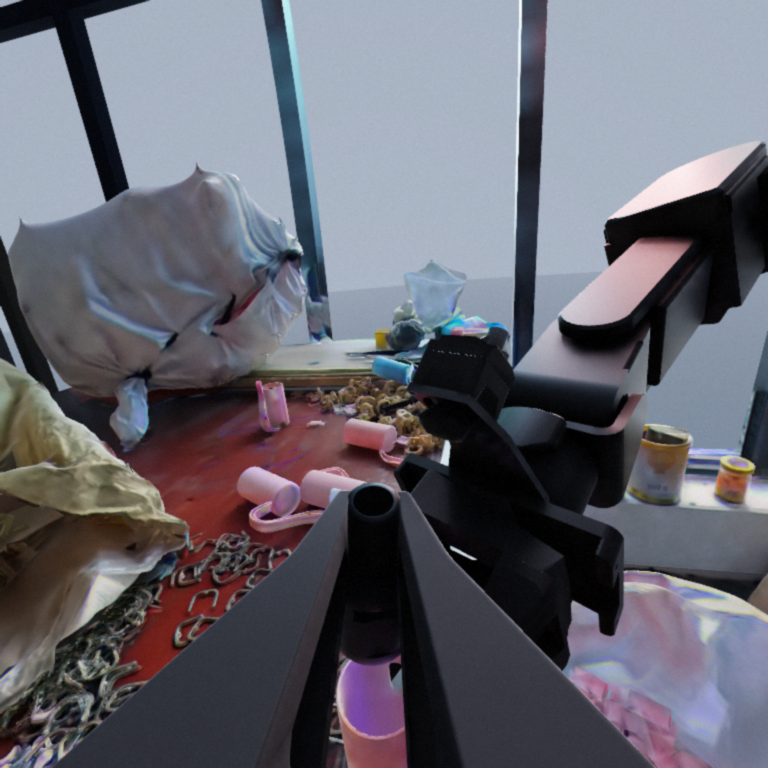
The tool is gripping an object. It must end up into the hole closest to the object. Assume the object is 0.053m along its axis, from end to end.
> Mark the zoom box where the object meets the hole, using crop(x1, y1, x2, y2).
crop(120, 330, 540, 750)
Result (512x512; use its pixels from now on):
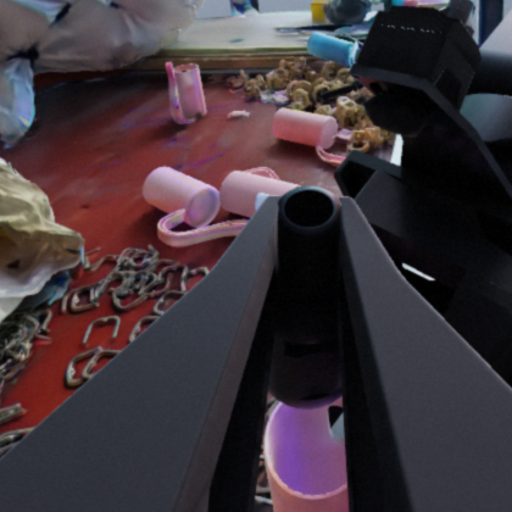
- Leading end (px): [308, 353]
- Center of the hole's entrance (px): [317, 435]
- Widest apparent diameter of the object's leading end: 107 px
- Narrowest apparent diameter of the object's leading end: 103 px
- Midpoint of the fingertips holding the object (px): [309, 216]
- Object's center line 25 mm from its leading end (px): [308, 292]
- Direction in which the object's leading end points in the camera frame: [-0.02, 0.88, 0.48]
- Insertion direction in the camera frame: [0.08, 0.94, 0.32]

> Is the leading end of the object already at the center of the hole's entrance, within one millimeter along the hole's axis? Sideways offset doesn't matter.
No
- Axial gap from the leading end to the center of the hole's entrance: 29 mm
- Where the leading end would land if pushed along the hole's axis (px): [317, 428]

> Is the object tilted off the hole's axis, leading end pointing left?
Yes

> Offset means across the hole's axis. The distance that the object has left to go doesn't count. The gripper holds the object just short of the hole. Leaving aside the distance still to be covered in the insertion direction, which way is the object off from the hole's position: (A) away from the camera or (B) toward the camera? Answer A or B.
A

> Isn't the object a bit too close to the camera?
No

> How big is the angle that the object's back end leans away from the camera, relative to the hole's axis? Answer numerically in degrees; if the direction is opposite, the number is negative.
-10.9

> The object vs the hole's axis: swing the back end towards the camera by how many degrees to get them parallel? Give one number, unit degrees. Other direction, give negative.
-10.9
